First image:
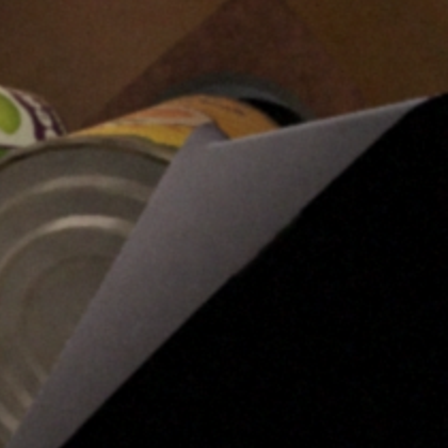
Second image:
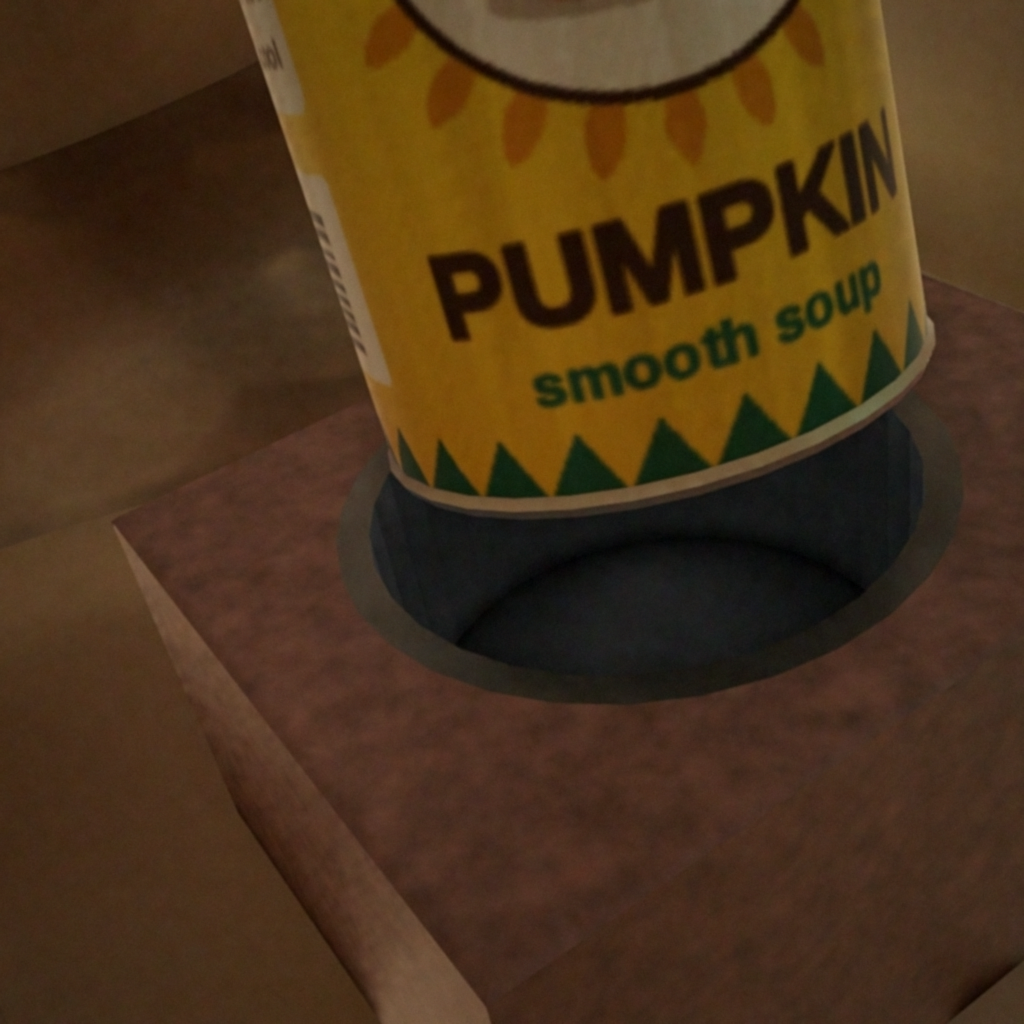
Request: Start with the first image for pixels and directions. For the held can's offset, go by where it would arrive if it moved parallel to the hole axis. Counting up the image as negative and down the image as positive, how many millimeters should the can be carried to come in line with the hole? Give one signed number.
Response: -3.1 mm
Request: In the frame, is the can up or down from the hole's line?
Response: It's down from the line in the frame.
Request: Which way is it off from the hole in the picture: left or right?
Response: Left
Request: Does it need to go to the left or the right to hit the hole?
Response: right
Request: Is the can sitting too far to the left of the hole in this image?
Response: Yes
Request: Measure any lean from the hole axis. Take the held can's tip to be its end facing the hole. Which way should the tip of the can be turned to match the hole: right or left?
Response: Right
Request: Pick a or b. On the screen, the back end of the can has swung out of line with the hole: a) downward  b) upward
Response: a
